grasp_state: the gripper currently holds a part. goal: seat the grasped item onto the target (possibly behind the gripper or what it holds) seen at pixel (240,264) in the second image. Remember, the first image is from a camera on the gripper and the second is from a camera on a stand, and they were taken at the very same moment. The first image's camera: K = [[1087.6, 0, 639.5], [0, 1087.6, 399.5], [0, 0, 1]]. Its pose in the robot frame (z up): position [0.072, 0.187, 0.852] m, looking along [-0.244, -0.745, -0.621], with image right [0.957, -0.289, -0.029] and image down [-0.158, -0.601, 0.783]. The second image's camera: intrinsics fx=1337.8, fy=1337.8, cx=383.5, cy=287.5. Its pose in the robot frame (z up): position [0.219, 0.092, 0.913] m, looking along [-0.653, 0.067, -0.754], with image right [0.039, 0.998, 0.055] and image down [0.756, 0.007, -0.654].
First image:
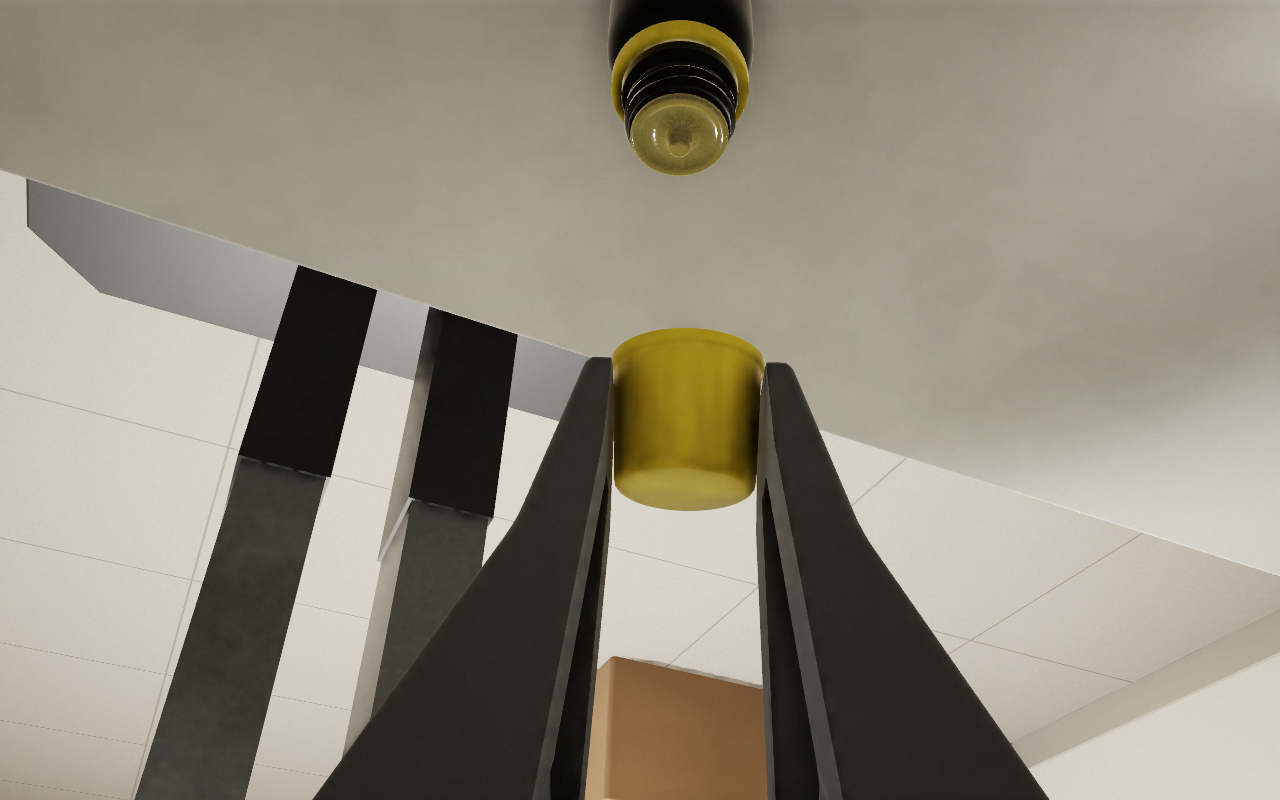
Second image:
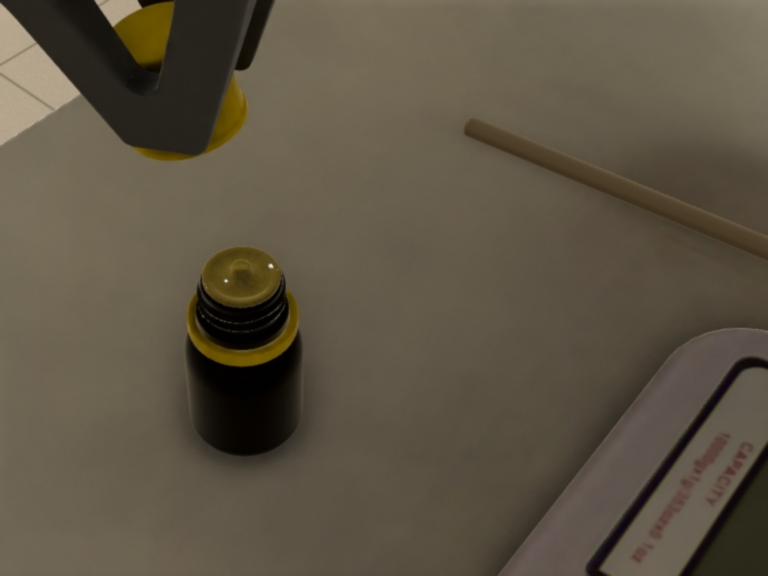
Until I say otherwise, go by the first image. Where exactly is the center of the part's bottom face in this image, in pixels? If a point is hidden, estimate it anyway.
[687, 363]
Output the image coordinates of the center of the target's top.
[679, 149]
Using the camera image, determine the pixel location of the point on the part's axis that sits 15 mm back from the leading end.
[685, 462]
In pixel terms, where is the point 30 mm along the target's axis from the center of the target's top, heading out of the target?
[677, 287]
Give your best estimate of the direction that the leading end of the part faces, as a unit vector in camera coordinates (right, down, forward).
[0.04, -0.91, 0.41]
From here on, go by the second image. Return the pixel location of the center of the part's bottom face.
[188, 121]
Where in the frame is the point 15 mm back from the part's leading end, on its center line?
[163, 51]
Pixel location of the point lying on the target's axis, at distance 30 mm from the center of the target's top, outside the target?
[236, 153]
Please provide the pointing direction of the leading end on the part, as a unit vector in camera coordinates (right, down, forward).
[0.18, 0.70, 0.69]
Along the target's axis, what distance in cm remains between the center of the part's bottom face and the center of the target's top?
3.70 cm
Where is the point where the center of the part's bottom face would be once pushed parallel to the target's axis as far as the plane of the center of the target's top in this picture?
[198, 261]
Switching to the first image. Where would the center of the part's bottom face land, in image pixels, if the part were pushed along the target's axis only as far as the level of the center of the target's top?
[688, 190]
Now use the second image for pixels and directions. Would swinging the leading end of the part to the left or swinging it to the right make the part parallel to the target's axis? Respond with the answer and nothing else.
Left
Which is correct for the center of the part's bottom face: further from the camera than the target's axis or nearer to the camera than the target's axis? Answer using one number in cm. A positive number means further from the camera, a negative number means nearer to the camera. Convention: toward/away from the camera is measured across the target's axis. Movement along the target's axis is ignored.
0.14
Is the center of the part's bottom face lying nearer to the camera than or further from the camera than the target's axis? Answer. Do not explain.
Further
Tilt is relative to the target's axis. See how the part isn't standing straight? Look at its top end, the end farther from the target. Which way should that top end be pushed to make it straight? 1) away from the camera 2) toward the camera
2
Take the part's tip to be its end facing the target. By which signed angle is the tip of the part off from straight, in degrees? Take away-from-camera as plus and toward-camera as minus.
-6°
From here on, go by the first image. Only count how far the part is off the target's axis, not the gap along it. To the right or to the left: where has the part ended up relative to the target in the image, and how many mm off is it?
To the right, 1.5 mm
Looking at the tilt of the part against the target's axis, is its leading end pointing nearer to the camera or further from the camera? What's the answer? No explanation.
Nearer
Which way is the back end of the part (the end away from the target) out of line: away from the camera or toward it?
Away from the camera
